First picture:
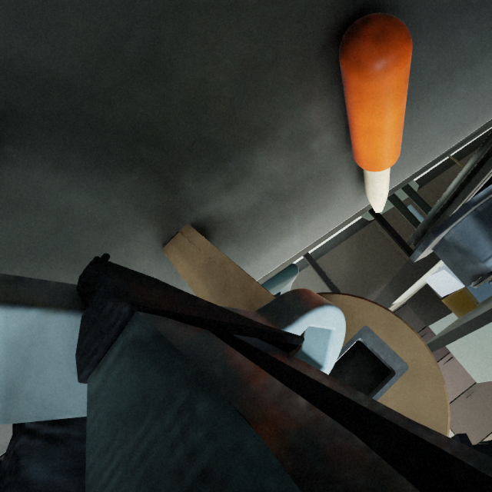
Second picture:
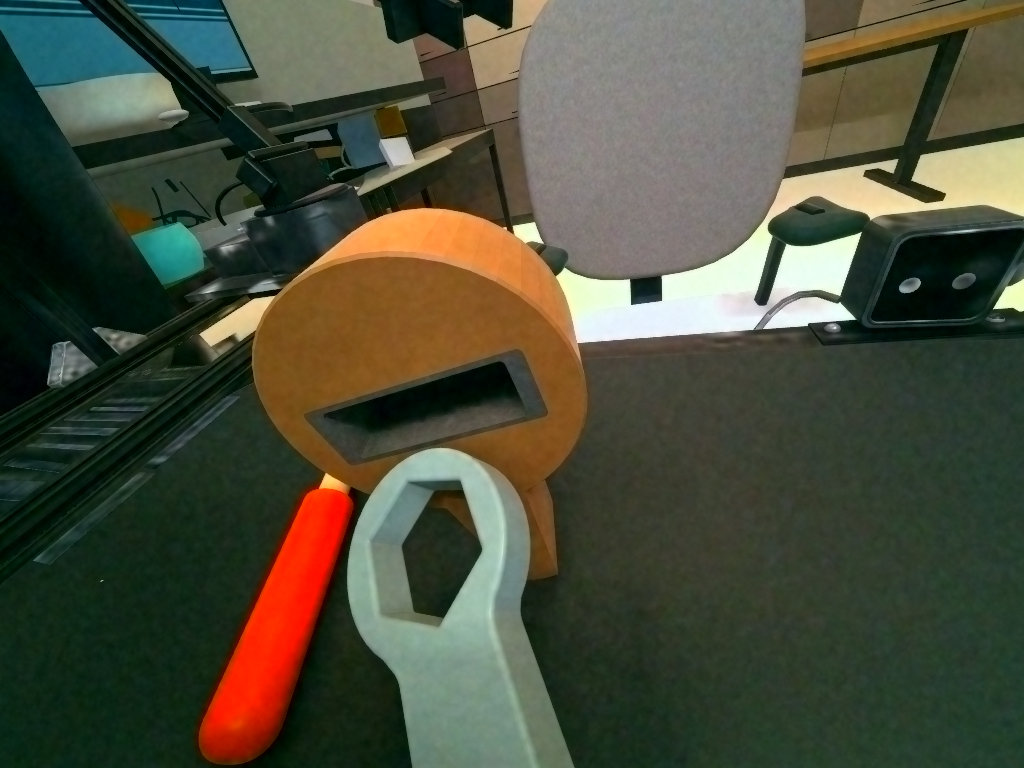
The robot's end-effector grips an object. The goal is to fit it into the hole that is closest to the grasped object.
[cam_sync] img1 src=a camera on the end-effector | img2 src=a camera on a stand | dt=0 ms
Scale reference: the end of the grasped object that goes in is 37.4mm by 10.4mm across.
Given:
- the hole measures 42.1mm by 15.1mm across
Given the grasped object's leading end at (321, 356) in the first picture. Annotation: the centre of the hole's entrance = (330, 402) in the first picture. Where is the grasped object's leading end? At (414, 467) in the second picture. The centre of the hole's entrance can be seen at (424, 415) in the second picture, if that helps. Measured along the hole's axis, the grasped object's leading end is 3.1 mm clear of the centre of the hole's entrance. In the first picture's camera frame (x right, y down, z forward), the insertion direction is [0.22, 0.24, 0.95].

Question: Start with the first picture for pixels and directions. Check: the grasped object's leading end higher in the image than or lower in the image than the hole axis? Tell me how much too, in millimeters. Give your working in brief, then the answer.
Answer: Leading end at (321, 356), hole at (330, 402)
Gap along the axis ≈ 3.1 mm
Pushed straight in, it lands at (322, 356)
Its miss has a component of 46.5 px up in the image
Scale that way ≈ 3.31 px/mm
Offset = 46.5 / 3.31 = 14.0 mm
Final answer: higher, 14.0 mm
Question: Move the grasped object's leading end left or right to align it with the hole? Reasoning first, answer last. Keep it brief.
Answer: Leading end at (321, 356), hole at (330, 402)
Gap along the axis ≈ 3.1 mm
Pushed straight in, it lands at (322, 356)
Its miss has a component of 6.2 px left
Scale that way ≈ 3.22 px/mm
Offset = 6.2 / 3.22 = 1.9 mm
Final answer: right
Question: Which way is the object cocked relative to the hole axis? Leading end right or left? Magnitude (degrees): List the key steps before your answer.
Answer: Leading end at (321, 356)
50 mm back along its center line: (214, 354)
If it were straight, that would be at (308, 354)
The difference has a component of 98.1 px left
At about 4.53 px/mm, that's 98.1 / 4.53 = 21.7 mm
Its tail end leans asin(21.7 / 50) = 26° that way, so its leading end points right
Final answer: right, 26°
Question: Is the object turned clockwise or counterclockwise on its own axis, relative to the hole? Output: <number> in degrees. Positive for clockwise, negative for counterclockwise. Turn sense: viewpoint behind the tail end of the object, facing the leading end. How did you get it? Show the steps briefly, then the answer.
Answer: Across its leading end, its midline runs from (311, 376) to (332, 335)
Matched to the hole, that would run from (307, 372) to (336, 339)
So it's rolled about 13° counterclockwise
Final answer: -13
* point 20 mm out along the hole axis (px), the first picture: (327, 409)
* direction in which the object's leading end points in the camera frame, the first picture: [0.62, 0.20, 0.76]
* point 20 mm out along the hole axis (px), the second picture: (400, 494)
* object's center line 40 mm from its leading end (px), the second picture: (467, 670)
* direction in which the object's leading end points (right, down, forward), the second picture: [-0.38, -0.69, 0.61]
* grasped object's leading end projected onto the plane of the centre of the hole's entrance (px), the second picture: (417, 457)
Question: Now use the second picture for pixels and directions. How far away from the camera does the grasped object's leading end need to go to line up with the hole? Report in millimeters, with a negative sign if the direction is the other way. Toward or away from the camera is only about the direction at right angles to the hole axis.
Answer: -14.1
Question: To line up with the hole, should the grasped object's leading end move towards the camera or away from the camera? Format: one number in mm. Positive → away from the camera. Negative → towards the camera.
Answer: -14.1
